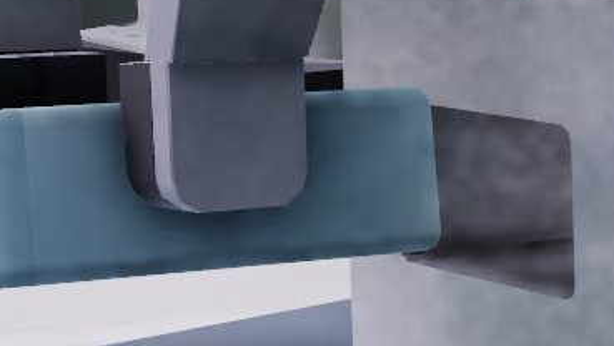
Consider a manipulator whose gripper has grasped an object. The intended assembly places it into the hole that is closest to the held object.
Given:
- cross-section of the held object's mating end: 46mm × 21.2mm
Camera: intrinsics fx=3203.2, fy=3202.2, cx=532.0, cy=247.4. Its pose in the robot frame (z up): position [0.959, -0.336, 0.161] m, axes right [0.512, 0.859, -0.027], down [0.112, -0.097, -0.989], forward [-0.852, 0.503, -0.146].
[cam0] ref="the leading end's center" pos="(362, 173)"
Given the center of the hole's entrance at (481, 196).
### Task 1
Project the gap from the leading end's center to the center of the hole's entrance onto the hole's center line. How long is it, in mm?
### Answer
15.3 mm
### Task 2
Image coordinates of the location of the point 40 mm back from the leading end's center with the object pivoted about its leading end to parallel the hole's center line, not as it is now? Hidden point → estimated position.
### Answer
(85, 200)
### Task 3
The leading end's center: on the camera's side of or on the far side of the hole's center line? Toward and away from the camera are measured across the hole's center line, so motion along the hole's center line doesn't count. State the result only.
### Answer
Far side
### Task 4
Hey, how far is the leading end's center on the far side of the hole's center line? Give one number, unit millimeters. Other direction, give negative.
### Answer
4.3
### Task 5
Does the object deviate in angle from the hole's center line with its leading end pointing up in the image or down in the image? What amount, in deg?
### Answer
Down, 1°
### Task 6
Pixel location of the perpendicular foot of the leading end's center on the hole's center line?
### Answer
(381, 206)
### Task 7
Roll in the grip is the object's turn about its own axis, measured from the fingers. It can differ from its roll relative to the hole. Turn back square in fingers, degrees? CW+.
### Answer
+5°
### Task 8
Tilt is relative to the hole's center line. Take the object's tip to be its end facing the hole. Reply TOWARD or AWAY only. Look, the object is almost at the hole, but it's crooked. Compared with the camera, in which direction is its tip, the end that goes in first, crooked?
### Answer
AWAY
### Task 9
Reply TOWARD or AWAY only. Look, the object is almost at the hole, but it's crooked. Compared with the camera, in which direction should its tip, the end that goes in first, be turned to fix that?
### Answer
TOWARD
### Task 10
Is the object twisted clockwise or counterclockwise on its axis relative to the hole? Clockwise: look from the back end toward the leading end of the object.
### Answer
Counterclockwise
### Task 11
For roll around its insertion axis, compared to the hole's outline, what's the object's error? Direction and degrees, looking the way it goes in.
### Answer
Counterclockwise 8°
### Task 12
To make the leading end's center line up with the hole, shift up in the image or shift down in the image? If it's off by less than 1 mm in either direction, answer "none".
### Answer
Down
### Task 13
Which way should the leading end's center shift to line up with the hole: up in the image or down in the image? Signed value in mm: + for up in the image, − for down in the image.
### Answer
-4.6
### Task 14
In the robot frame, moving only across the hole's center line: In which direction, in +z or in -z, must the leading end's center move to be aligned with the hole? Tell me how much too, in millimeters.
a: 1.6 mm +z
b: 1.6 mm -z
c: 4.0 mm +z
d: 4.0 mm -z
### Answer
d
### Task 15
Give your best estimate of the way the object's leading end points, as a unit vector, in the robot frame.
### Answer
[-0.02, 1.00, -0.02]
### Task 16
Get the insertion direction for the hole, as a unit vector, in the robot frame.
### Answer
[0.00, 1.00, 0.00]
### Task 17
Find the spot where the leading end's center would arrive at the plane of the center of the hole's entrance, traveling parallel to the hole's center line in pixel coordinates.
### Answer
(462, 163)
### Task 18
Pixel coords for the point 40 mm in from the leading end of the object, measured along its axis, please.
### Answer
(88, 194)
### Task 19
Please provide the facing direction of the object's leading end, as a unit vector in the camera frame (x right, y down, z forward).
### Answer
[0.85, -0.08, 0.53]
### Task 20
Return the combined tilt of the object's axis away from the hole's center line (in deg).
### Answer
2°
